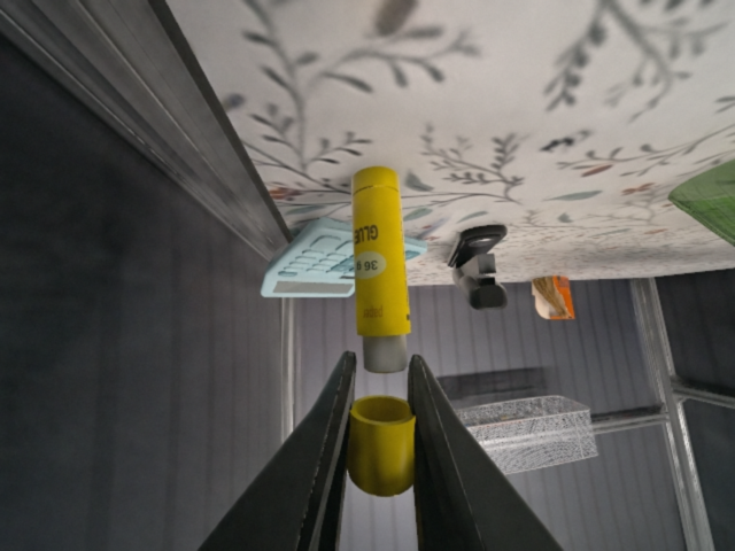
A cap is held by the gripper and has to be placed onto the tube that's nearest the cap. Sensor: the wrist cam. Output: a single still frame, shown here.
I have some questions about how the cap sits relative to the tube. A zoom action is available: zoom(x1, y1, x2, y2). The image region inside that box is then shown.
zoom(310, 330, 470, 490)
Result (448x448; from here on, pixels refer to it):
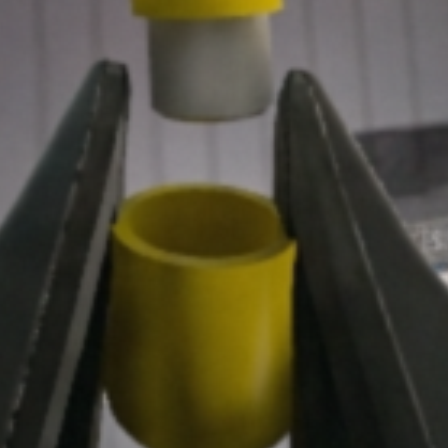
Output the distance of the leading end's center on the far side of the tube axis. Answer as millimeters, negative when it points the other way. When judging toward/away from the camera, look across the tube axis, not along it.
-12
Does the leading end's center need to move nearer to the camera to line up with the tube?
No
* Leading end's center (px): (203, 219)
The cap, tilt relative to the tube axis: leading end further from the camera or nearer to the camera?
Nearer
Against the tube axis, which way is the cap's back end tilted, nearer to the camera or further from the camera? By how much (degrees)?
Further, 2 degrees
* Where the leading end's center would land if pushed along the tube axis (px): (198, 130)
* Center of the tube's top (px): (212, 108)
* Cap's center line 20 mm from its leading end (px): (202, 375)
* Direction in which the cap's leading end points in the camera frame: [0.02, -0.99, 0.11]
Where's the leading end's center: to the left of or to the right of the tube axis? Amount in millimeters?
Left, 2 mm
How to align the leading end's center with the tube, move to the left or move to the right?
Right
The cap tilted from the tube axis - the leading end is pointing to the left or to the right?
Right
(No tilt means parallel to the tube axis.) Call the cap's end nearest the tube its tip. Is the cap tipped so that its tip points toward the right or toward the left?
Its tip points toward the right.
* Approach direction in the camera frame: [-0.05, -0.99, 0.15]
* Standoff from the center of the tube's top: 12 mm
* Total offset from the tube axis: 13 mm
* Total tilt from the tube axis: 4 degrees
